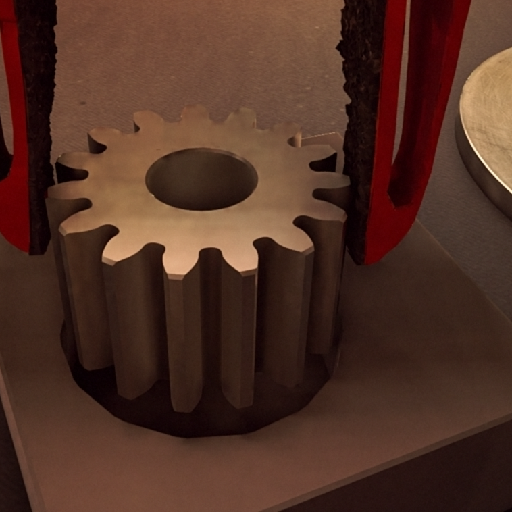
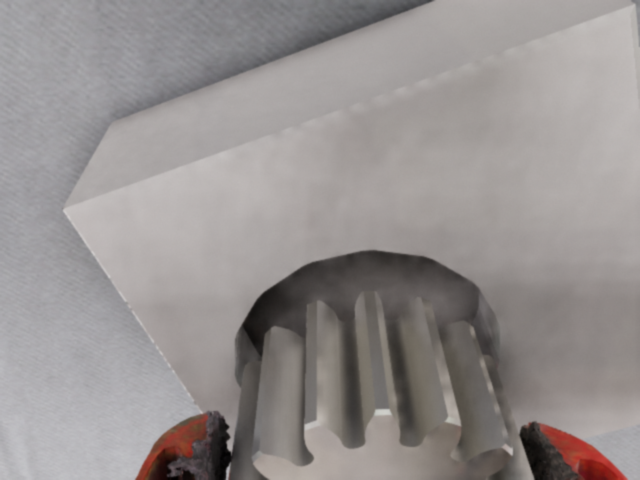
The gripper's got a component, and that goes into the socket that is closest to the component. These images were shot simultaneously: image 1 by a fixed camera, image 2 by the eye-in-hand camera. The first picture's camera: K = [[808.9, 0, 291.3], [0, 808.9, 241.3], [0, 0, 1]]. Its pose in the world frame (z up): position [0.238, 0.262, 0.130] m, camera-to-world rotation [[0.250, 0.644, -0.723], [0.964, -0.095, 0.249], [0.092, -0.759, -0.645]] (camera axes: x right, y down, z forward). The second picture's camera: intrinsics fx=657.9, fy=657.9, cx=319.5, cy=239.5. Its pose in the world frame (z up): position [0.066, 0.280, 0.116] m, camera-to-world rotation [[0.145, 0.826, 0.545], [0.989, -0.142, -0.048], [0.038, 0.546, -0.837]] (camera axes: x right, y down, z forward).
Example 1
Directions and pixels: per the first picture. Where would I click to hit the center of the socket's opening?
(204, 321)
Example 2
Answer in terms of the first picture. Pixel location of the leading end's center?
(204, 309)
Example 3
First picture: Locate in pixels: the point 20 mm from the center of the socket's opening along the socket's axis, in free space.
(208, 228)
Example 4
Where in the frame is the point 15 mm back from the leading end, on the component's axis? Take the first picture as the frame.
(203, 235)
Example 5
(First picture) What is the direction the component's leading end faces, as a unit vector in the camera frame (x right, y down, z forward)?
[-0.05, 0.78, 0.62]
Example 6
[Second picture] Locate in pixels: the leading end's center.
(368, 392)
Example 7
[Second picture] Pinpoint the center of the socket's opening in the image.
(367, 361)
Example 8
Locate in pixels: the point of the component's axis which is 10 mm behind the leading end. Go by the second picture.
(372, 438)
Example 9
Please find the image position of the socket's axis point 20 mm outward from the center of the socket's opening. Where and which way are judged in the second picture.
(380, 456)
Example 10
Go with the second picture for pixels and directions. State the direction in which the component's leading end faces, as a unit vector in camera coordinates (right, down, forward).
[0.00, -0.51, 0.86]
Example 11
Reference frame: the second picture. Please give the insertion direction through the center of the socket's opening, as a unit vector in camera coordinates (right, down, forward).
[-0.04, -0.55, 0.84]
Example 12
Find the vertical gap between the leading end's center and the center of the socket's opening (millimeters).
5
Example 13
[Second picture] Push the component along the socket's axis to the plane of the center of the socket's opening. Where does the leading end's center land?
(365, 370)
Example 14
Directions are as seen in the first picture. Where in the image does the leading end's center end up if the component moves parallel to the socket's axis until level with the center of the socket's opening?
(203, 331)
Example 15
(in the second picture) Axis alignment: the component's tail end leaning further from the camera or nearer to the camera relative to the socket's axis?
nearer
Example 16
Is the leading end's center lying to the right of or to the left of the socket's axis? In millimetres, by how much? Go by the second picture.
1 mm left
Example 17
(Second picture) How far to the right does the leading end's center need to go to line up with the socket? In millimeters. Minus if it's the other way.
1
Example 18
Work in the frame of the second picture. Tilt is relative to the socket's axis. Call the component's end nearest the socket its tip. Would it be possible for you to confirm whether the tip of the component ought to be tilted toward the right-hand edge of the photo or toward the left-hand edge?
It ought to be tilted toward the left-hand edge.
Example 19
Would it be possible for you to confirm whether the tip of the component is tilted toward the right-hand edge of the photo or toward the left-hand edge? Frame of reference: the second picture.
It is tilted toward the right-hand edge.
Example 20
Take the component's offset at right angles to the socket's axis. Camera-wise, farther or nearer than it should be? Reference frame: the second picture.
Farther
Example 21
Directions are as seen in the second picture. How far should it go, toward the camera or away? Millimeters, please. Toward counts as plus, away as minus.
+2 mm
